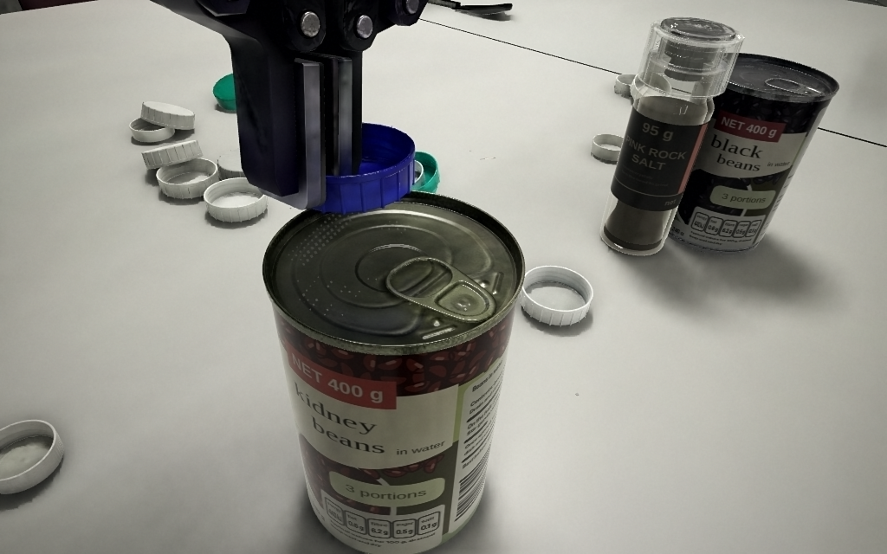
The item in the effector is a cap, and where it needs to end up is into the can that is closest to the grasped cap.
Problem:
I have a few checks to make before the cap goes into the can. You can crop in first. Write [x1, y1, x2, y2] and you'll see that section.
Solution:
[120, 44, 630, 554]
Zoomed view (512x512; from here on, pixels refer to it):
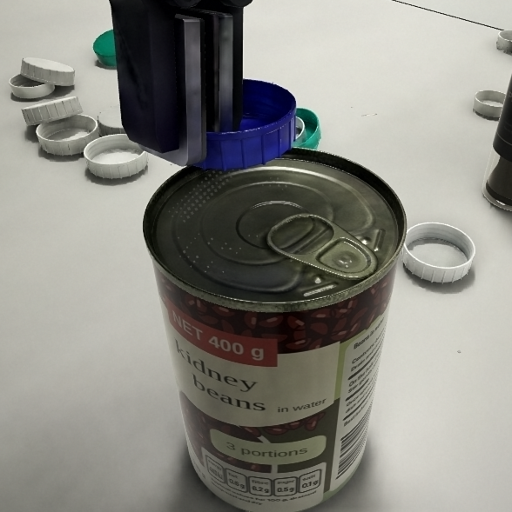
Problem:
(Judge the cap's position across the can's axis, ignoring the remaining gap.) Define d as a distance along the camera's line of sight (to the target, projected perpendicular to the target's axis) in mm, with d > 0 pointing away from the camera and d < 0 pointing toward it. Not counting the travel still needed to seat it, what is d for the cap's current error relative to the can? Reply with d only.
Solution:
22
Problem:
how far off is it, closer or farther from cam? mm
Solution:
farther, 22 mm
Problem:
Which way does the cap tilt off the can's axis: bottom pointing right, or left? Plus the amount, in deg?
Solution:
Right, 2°
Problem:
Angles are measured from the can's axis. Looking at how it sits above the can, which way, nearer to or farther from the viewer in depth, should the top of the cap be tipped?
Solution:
Toward the viewer
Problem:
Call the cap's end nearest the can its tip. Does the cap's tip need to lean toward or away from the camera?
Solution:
It needs to lean away from the camera.
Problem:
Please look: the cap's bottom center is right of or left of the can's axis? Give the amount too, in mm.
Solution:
Left, 13 mm
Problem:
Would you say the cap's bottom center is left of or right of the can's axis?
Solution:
Left
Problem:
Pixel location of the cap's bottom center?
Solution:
(231, 139)
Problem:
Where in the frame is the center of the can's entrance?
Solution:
(277, 210)
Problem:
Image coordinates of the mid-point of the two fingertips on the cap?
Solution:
(185, 148)
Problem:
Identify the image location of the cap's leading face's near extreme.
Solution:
(230, 171)
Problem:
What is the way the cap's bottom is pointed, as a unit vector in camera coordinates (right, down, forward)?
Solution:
[-0.01, 0.81, 0.59]
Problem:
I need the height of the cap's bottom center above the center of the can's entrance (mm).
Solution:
11 mm
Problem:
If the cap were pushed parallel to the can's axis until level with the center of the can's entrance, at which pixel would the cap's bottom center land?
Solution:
(233, 170)
